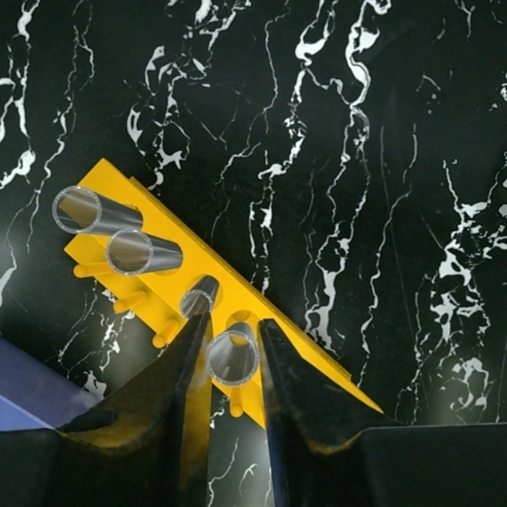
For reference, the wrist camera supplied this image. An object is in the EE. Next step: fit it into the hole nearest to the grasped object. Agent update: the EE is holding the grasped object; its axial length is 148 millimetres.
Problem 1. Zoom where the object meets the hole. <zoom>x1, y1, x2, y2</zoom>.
<zoom>190, 290, 290, 390</zoom>
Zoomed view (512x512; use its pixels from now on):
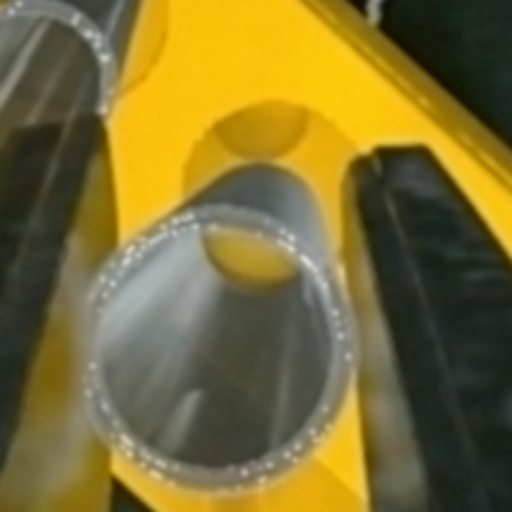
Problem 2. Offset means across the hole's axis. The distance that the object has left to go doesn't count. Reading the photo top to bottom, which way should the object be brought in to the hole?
Toward the top
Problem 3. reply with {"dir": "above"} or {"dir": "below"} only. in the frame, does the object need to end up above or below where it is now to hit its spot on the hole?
{"dir": "above"}
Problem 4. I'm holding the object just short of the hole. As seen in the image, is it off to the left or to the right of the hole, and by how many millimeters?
To the left, 2 mm
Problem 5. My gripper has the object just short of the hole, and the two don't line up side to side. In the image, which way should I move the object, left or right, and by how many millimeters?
Right, 2 mm
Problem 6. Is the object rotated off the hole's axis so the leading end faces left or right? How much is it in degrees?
Right, 2°
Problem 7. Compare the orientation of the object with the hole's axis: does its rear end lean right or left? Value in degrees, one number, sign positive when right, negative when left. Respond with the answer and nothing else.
-2
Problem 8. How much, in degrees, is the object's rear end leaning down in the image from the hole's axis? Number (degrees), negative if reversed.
-7
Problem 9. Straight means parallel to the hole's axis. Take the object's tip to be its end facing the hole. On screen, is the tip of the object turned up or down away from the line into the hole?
down
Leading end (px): [260, 226]
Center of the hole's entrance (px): [274, 196]
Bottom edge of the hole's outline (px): [274, 290]
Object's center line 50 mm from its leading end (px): [251, 250]
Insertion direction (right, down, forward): [-0.05, 0.00, 1.00]
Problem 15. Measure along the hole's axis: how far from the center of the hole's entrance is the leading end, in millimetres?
Unclear from nearly end-on: roughly 0 to 7 mm. A side view would settle it.
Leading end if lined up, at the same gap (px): [274, 199]
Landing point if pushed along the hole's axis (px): [259, 223]
